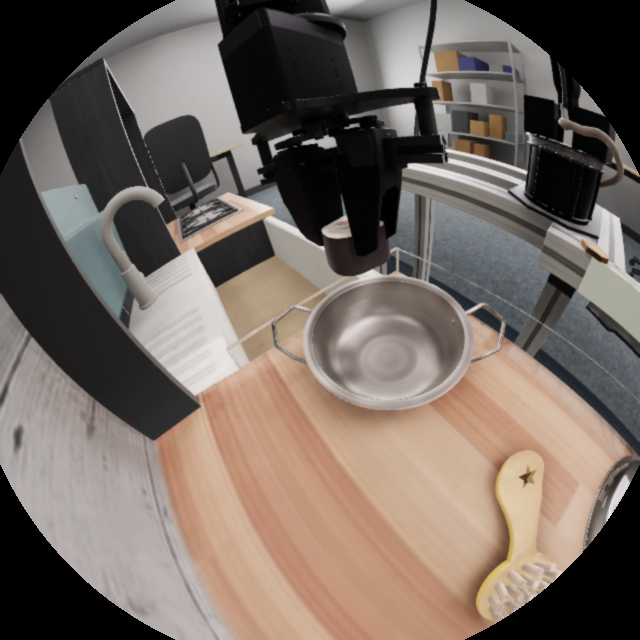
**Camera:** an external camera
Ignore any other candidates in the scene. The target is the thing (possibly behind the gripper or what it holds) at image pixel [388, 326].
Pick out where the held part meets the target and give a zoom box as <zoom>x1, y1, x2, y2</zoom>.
<zoom>210, 160, 570, 520</zoom>
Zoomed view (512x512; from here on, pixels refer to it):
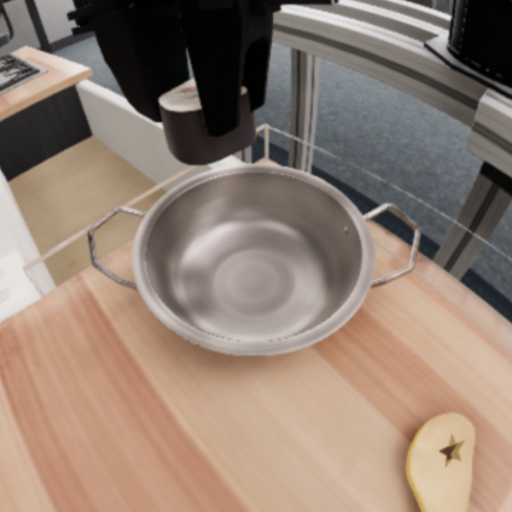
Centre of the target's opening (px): [254, 237]
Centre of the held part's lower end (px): [212, 143]
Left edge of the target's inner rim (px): [145, 242]
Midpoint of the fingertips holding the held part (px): [202, 115]
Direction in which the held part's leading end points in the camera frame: [0.23, 0.76, 0.60]
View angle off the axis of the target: 42°
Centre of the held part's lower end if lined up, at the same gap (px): [253, 176]
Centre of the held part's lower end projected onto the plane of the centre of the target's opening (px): [219, 201]

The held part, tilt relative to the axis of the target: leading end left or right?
Right

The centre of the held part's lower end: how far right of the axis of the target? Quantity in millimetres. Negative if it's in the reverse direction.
-13.3

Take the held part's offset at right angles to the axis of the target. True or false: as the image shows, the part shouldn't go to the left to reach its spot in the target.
True

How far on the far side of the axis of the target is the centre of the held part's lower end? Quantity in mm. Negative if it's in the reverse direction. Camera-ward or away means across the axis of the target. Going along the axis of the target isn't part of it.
21.2

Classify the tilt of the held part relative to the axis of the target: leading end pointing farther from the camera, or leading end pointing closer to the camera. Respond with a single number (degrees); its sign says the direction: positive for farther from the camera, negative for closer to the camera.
-7

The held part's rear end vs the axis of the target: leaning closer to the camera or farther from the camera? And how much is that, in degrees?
7° farther
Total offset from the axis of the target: 25.0 mm
